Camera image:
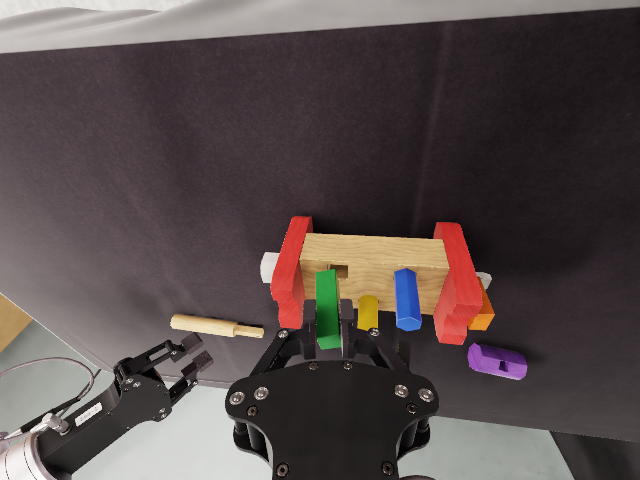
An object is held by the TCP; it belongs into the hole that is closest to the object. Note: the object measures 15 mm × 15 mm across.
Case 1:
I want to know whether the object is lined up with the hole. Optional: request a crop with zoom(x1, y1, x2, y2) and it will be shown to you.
zoom(260, 240, 380, 360)
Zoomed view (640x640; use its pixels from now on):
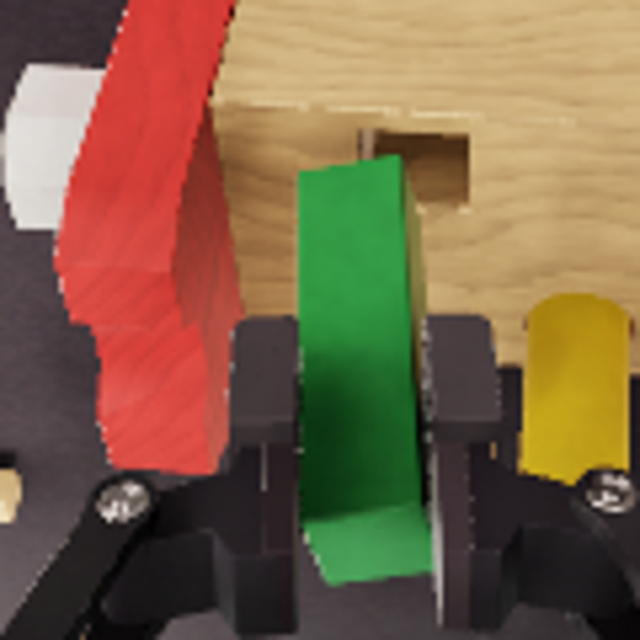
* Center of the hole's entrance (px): (414, 170)
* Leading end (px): (359, 192)
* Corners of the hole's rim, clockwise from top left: (358, 130), (469, 137), (468, 209), (363, 202)
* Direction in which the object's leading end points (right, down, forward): [-0.01, -0.67, 0.74]
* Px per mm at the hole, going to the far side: 4.6
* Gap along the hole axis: 6.4 mm
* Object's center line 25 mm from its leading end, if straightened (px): (335, 340)
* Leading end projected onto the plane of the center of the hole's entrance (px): (365, 159)
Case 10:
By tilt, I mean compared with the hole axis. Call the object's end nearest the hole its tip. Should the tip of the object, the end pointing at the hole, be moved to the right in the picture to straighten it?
Yes
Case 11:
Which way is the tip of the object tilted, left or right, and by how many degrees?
Left, 9 degrees
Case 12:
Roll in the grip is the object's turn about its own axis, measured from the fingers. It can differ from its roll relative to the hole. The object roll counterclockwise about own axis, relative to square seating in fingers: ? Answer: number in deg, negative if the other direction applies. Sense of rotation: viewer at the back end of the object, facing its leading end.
13
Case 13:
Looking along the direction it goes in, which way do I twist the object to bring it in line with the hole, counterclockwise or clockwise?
Twist it 10° clockwise.
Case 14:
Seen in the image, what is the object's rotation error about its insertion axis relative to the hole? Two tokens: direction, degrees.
anticlockwise 10
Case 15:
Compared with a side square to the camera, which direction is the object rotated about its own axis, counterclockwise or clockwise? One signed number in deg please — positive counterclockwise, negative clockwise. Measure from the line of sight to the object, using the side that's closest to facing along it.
11
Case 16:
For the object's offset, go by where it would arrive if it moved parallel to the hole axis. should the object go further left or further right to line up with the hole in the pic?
further right
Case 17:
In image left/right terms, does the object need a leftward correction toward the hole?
No
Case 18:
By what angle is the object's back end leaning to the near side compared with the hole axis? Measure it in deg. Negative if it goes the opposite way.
1
